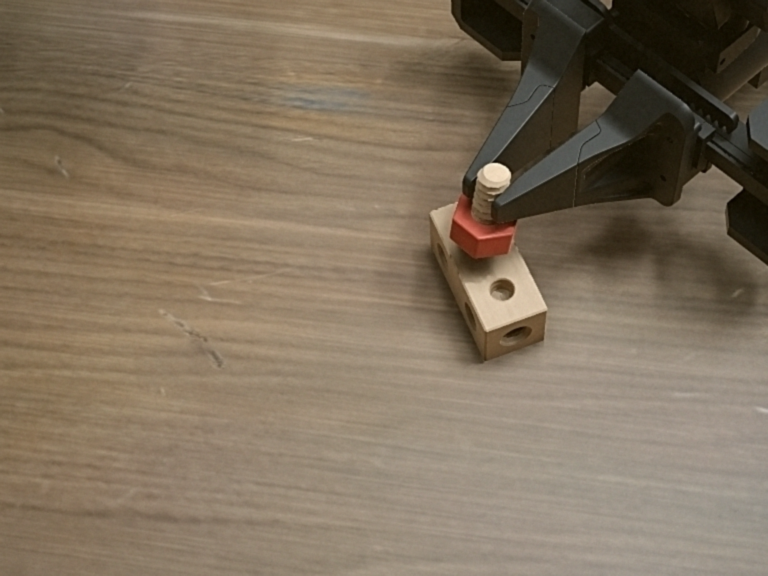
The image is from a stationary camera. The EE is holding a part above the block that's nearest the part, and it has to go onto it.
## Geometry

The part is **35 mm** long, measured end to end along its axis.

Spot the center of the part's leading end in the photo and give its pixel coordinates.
[482, 233]
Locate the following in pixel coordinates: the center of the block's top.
[487, 259]
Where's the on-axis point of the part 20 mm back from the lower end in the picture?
[489, 199]
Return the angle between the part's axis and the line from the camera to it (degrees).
41
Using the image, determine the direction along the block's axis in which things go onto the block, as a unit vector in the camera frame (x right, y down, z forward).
[0.05, 0.49, 0.87]
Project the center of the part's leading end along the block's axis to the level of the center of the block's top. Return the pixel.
[482, 250]
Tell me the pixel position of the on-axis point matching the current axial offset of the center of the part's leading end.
[487, 242]
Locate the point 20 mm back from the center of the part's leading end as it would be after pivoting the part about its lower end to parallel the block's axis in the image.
[483, 206]
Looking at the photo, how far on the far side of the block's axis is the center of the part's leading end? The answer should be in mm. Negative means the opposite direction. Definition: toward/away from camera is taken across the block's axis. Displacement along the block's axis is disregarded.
3.8
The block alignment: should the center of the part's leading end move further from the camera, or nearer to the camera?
Nearer
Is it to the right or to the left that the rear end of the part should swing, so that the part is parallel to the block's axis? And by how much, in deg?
7° left
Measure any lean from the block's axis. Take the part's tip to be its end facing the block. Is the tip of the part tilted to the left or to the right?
The tip is tilted to the left.
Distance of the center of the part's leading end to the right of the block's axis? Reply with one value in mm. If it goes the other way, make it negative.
-1.9
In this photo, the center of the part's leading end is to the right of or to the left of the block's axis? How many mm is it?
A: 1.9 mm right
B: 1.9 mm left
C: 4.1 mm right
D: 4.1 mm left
B
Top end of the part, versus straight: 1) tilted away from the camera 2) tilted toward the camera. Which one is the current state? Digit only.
1
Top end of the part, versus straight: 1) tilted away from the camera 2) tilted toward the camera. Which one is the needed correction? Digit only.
2
